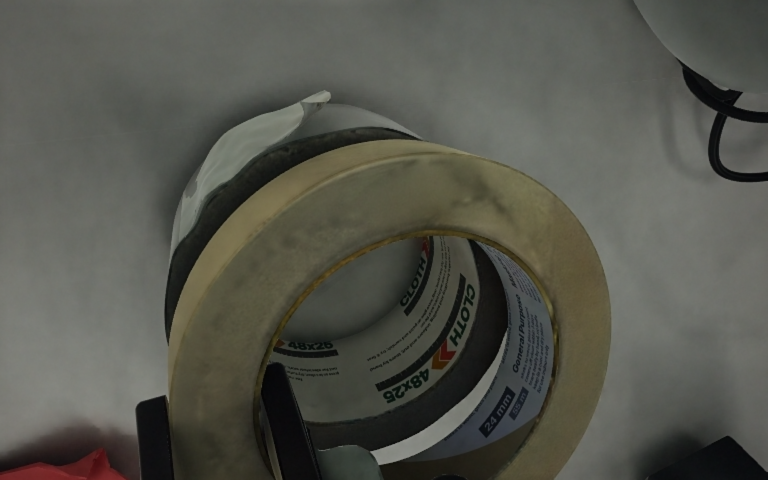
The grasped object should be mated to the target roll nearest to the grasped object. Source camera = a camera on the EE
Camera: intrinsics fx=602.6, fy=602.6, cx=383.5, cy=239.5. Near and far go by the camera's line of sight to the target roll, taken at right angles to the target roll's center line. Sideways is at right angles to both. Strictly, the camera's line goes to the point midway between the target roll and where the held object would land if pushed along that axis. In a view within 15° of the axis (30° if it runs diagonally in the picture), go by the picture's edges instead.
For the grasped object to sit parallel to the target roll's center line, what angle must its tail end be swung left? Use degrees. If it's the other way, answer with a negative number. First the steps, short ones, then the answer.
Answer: Leading end at (386, 345)
20 mm back along its center line: (413, 379)
If it were straight, that would be at (408, 384)
The difference has a component of 6.9 px right
At about 3.96 px/mm, that's 6.9 / 3.96 = 1.7 mm
Its tail end leans asin(1.7 / 20) = 5° that way, so its leading end points left
=> 5
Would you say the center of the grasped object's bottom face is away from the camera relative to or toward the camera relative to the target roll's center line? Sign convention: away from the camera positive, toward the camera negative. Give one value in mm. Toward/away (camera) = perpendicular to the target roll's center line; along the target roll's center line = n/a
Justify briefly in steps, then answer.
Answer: Leading end at (386, 345), target roll at (355, 309)
Gap along the axis ≈ 5.5 mm
Pushed straight on, it lands at (380, 336)
Its miss has a component of 35.3 px away from the camera
Scale that way ≈ 2.99 px/mm
Offset = 35.3 / 2.99 = 11.8 mm
=> 11.8
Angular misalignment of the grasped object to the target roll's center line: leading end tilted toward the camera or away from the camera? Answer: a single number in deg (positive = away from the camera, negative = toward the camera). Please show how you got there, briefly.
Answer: If it were straight, the grasped object would be seen about 34° from end-on
It's seen about 33° from end-on
Its tail end leans 34 - 33 = 1° toward the camera, so its leading end points away from the camera
=> 1
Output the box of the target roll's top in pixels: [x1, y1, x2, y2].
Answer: [163, 127, 518, 458]
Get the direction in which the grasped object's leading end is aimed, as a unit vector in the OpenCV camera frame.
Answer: [-0.35, -0.27, 0.90]
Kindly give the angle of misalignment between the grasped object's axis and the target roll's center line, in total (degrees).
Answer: 5
